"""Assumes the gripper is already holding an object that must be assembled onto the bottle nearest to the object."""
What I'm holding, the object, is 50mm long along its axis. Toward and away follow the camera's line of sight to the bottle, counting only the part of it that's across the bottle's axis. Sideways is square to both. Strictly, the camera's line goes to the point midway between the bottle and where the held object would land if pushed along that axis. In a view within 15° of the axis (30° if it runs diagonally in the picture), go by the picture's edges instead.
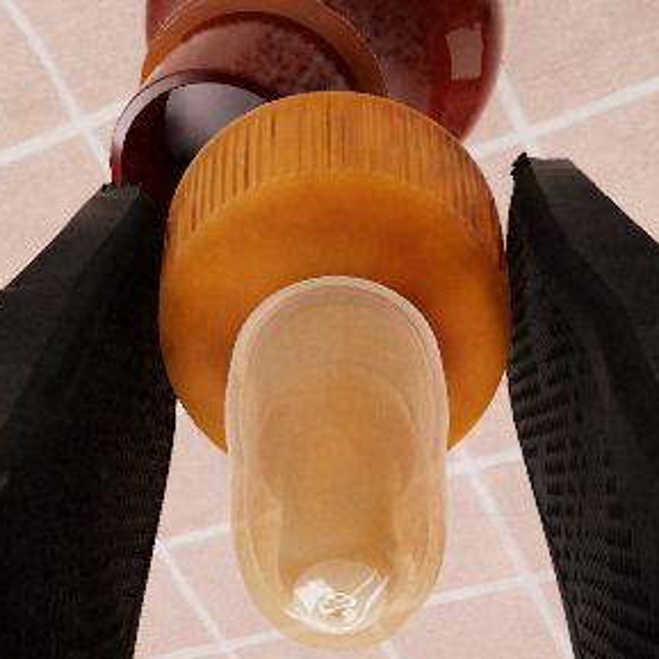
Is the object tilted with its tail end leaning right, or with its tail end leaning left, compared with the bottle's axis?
right
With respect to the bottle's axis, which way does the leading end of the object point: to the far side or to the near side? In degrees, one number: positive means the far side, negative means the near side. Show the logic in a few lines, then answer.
Leading end at x=334, y=248
30 mm back along its center line: x=332, y=422
If it were straight, that would be at x=253, y=434
The difference has a component of 43.6 px to the near side
At about 10.52 px/mm, that's 43.6 / 10.52 = 4.1 mm
Its tail end leans asin(4.1 / 30) = 8° that way, so its leading end points to the far side
Answer: 8
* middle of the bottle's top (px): x=218, y=179
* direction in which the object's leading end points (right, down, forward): [-0.01, -0.40, 0.92]
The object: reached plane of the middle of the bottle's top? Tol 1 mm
no
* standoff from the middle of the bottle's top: 8.3 mm
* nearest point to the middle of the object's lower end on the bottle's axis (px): x=194, y=214
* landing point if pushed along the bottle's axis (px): x=350, y=210
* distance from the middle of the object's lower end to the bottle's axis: 14.2 mm
